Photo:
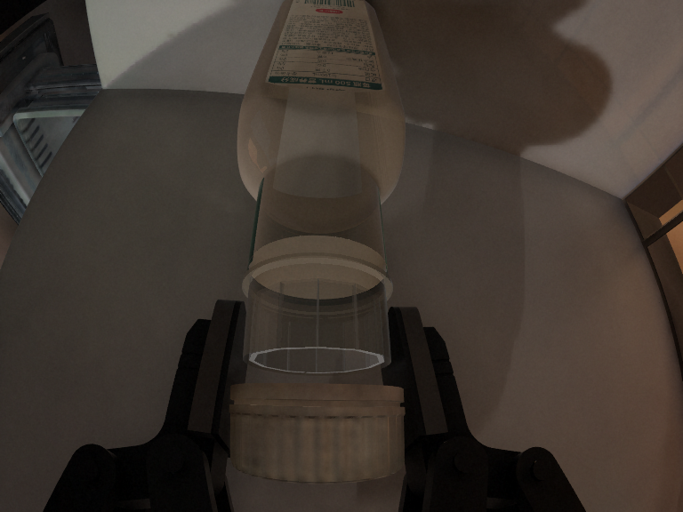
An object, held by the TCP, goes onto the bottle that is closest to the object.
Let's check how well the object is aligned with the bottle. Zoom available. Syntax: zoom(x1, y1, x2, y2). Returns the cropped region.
zoom(150, 212, 450, 512)
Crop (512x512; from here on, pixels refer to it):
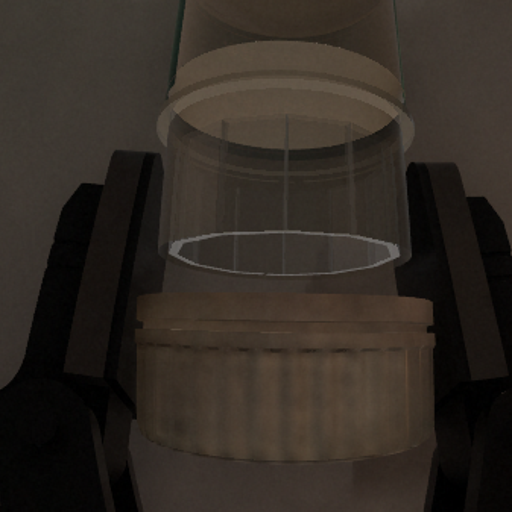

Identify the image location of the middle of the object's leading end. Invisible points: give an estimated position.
(285, 307)

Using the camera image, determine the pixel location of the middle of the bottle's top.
(284, 257)

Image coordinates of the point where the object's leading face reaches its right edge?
(428, 303)

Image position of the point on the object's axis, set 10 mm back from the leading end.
(285, 376)

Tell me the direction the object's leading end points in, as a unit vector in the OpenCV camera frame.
[-0.02, -0.88, 0.47]

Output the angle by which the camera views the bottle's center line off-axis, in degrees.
79

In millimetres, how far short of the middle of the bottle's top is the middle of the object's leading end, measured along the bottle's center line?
8.2 mm

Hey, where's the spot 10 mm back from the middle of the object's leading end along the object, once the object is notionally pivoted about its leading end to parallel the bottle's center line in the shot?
(285, 376)

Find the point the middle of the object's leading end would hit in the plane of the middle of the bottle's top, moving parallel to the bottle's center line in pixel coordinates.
(285, 251)

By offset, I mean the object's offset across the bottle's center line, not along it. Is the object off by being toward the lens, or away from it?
Toward the lens, 5.1 mm.

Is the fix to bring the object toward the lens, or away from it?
Away from the lens, 5.1 mm.

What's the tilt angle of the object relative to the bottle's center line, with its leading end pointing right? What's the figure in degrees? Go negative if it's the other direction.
0

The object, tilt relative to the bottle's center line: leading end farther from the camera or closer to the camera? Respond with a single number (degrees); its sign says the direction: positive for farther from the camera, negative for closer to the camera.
-1
